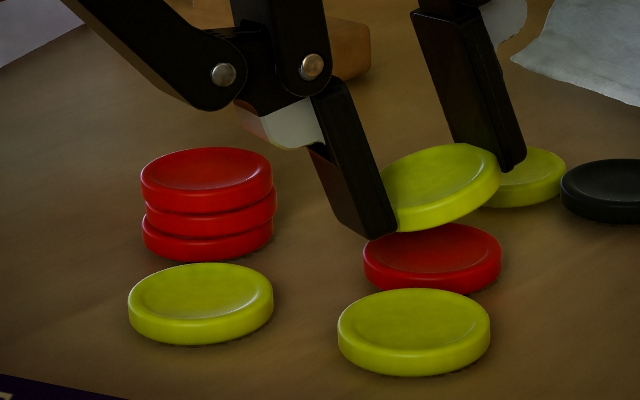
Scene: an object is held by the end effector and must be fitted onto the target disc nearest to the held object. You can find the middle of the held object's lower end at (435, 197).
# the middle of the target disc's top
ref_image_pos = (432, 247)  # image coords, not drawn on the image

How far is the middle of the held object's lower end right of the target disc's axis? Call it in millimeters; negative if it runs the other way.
1
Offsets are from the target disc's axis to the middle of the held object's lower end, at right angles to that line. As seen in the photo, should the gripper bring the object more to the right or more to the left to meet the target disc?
It should bring it more to the left.
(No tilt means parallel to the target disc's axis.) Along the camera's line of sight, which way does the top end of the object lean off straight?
Toward the camera
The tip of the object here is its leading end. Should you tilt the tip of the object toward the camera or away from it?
toward
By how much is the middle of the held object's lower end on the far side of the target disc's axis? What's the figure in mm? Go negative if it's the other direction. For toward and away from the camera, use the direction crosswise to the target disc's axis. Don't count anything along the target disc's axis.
0
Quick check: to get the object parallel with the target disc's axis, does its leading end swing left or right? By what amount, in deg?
16 degrees left
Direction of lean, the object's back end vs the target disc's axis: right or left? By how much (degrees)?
16 degrees left
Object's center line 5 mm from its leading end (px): (428, 178)
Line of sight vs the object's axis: 66 degrees
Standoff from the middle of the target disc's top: 12 mm
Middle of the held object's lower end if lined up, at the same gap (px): (430, 197)
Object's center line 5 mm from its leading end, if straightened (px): (434, 176)
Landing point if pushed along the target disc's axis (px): (436, 247)
